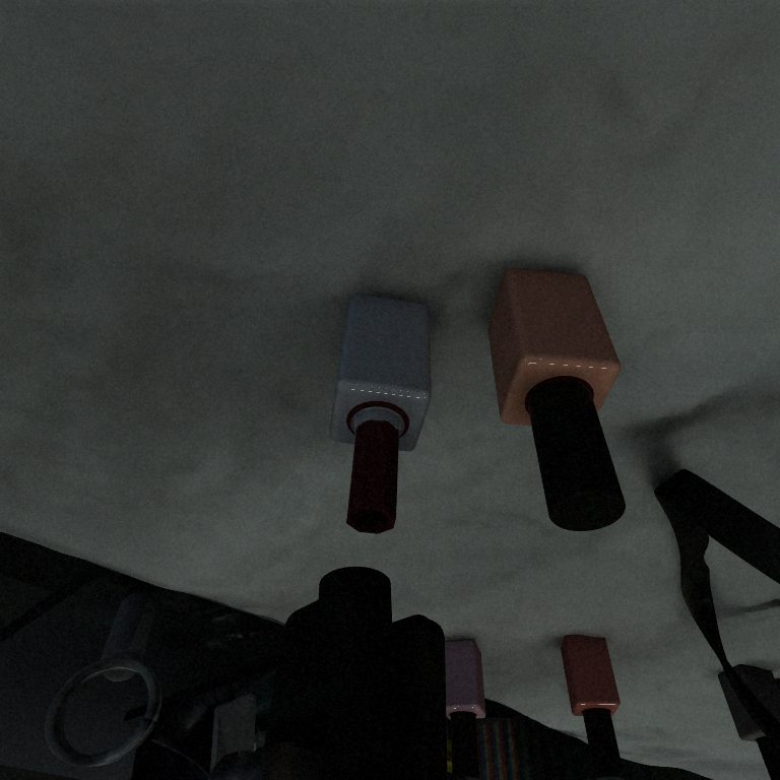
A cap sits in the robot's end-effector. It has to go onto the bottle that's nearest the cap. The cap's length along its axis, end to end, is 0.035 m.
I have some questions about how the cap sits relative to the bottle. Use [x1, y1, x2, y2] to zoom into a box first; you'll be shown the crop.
[280, 480, 420, 620]
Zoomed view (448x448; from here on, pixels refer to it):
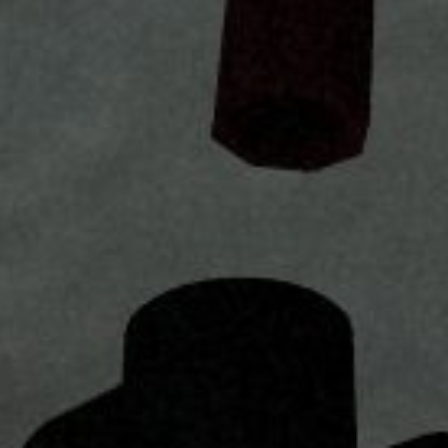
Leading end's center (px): (239, 333)
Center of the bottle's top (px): (290, 130)
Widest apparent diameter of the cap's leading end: 227 px
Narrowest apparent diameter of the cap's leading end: 110 px
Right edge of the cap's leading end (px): (352, 333)
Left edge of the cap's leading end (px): (124, 332)
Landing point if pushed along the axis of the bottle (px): (253, 162)
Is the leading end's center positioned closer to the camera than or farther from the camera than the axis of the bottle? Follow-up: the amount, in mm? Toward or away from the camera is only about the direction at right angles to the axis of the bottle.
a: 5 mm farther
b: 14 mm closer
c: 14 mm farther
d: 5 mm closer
a
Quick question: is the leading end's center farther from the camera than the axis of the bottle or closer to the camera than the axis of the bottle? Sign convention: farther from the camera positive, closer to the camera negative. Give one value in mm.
+5
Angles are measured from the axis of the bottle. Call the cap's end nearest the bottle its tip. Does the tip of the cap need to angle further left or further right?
Further right
